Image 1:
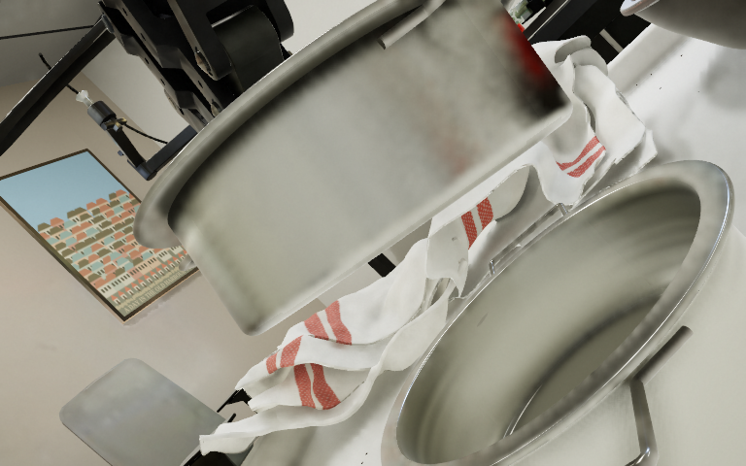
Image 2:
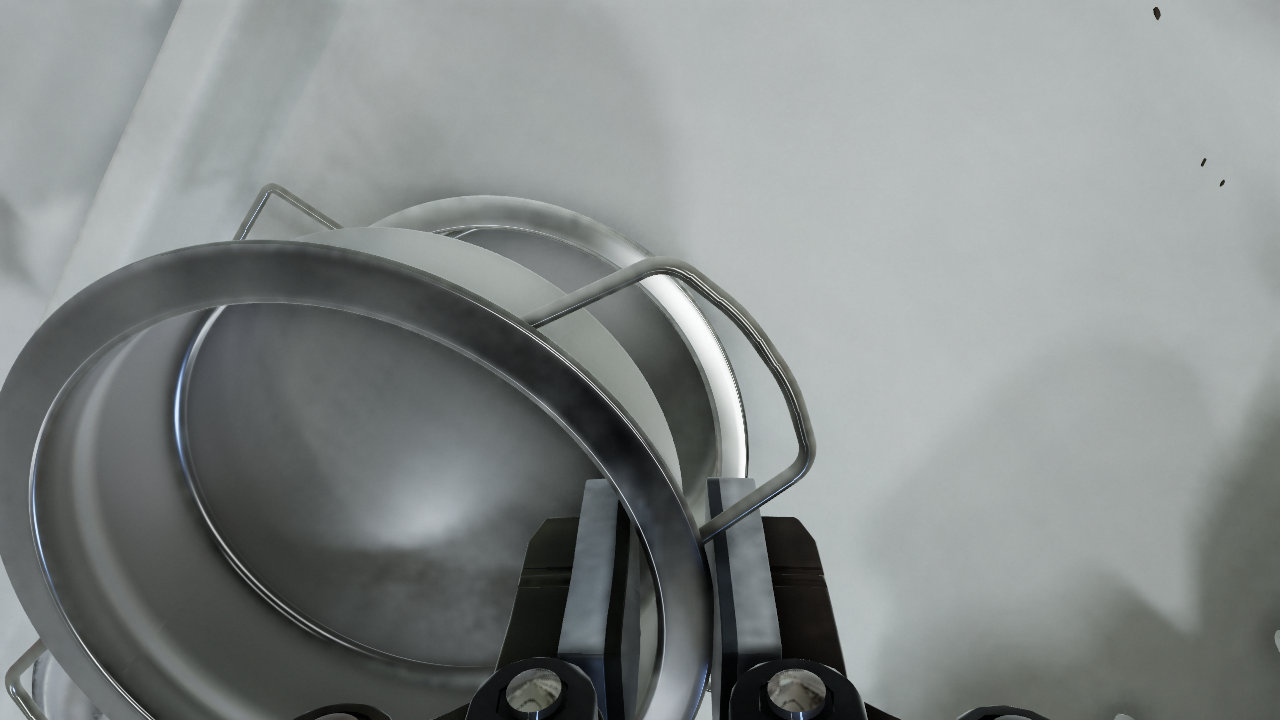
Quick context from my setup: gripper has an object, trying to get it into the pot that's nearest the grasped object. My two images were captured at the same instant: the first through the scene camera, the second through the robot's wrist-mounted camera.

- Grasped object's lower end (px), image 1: (410, 228)
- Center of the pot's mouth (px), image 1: (527, 308)
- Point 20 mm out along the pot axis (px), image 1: (467, 248)
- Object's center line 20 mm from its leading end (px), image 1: (359, 155)
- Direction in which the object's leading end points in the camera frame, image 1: [0.57, 0.82, -0.02]
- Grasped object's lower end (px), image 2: (421, 477)
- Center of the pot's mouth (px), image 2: (497, 449)
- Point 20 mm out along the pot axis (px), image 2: (462, 488)
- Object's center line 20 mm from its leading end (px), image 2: (370, 554)
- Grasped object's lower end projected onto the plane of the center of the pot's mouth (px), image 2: (485, 414)
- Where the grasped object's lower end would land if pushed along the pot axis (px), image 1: (512, 331)
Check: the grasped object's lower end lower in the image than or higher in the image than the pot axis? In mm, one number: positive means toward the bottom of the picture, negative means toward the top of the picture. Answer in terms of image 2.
-7
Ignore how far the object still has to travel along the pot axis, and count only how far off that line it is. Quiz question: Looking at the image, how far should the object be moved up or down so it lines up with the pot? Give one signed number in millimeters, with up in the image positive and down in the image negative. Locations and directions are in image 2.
-7 mm
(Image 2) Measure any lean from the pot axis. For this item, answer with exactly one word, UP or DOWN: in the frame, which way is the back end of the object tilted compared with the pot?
DOWN
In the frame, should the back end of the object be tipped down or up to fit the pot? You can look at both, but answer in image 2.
up
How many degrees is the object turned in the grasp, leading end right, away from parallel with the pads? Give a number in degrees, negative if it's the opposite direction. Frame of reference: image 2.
6
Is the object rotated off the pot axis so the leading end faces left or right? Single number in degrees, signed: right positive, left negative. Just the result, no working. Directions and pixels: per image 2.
0
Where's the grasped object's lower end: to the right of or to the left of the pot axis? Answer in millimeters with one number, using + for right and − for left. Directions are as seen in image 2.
-2
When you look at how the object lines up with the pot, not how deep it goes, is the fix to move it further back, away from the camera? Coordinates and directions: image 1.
Yes
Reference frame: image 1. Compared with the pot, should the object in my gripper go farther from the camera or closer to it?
It should go farther from the camera.
